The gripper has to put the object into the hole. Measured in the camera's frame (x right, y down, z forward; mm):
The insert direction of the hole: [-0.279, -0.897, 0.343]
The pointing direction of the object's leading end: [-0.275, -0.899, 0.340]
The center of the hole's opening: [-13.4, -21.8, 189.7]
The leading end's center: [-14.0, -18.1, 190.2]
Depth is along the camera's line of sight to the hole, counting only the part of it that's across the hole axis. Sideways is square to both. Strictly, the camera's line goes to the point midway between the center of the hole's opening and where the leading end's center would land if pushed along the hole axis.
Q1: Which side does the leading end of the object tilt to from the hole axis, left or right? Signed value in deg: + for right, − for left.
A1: 0

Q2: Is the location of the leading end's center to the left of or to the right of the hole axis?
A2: Left

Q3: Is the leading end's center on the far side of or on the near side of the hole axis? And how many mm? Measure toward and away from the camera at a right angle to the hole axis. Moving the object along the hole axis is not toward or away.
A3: Far side, 1.7 mm
